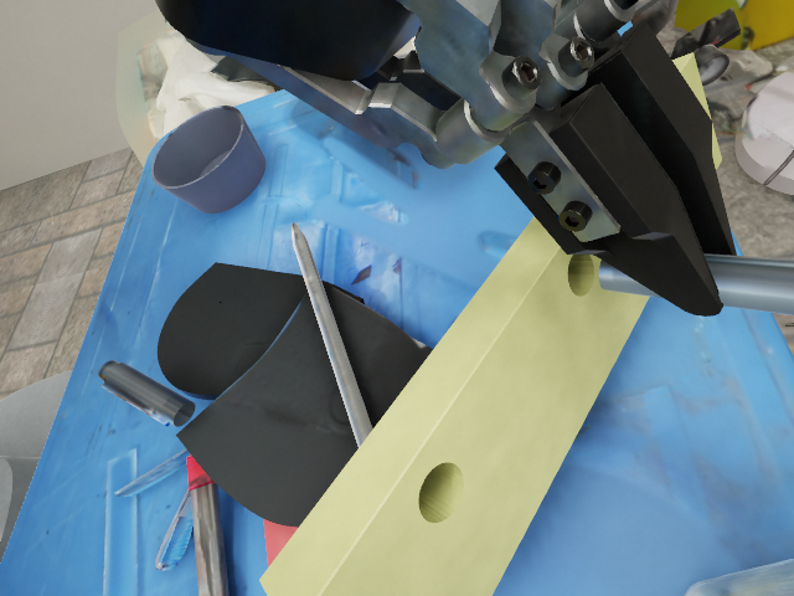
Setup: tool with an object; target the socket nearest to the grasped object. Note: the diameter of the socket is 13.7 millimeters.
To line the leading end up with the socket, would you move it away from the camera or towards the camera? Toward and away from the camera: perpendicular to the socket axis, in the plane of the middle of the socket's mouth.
away

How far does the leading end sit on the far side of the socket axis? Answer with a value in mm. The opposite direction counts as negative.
-4.0

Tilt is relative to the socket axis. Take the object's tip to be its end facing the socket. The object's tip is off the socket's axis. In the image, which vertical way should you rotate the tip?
Down

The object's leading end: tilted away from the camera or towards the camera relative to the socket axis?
towards

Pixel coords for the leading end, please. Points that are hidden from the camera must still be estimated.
[608, 269]

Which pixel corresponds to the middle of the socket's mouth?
[581, 273]

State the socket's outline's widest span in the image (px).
46

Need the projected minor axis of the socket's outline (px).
26

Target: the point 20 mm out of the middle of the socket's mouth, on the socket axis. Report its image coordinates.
[653, 272]

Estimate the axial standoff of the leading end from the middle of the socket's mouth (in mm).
10.5

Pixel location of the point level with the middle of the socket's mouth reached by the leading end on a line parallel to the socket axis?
[573, 269]

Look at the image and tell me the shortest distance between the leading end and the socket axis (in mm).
4.2
